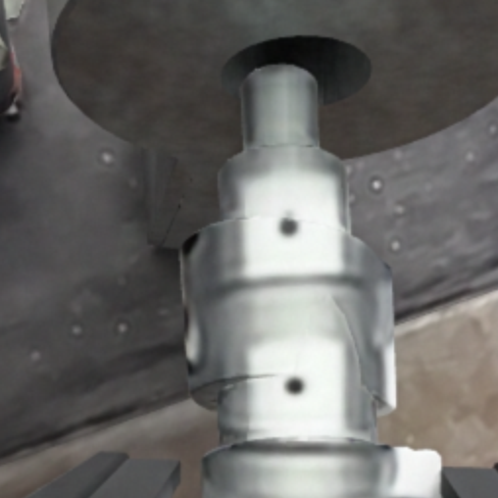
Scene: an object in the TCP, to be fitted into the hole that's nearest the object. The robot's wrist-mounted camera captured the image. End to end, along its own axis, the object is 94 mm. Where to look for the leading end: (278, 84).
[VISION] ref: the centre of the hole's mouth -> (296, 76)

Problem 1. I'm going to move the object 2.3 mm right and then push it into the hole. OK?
Not yet. Tilt the object's tail end 4° away from the camera, pivoting on its leading end. Then make that move, and push it straight in.
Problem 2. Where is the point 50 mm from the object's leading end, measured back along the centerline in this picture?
(293, 469)
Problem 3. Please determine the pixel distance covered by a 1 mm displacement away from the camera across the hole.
3.9
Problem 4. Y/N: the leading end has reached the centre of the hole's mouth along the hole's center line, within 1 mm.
yes
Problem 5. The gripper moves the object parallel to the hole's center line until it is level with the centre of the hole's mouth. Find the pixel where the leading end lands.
(278, 80)
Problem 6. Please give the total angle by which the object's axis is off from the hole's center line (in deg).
4°
